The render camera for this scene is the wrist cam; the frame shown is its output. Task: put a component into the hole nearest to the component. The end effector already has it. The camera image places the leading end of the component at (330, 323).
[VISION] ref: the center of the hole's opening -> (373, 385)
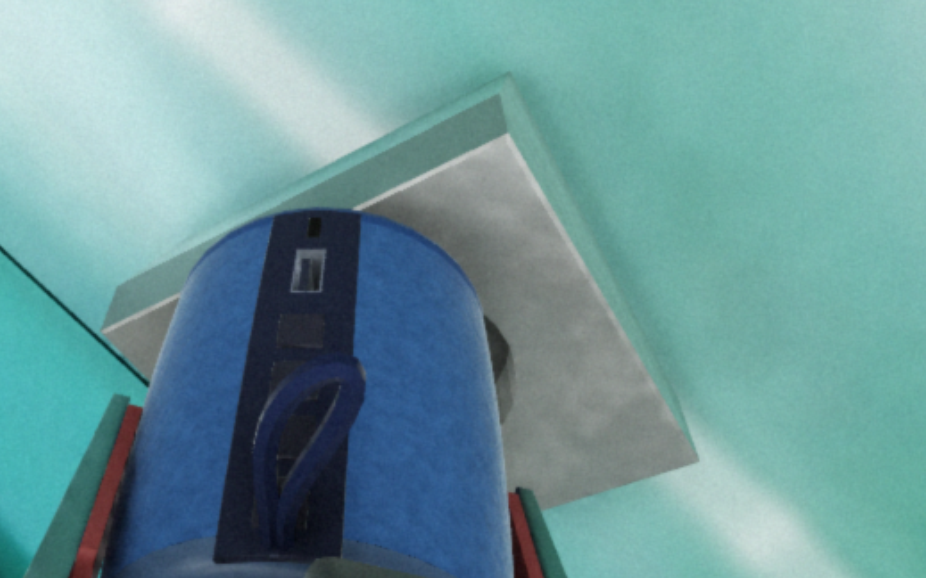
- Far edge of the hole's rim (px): (367, 477)
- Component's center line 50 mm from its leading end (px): (315, 497)
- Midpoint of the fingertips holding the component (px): (312, 491)
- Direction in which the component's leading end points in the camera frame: [0.08, -0.63, 0.77]
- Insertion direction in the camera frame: [0.08, -0.58, 0.81]
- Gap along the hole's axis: 0.0080 m
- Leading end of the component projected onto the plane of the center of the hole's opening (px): (331, 302)
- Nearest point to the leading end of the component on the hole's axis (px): (373, 406)
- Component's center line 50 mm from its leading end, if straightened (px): (317, 488)
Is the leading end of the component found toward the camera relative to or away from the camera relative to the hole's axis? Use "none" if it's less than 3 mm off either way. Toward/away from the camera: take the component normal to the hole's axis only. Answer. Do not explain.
Toward
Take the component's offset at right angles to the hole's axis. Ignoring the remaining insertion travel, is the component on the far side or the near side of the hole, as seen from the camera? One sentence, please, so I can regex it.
It is on the near side.
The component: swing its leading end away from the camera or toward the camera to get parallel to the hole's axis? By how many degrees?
Away, 3.3°
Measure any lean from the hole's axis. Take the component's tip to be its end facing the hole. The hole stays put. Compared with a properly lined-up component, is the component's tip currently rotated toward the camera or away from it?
The tip is rotated 3.3° toward the camera.
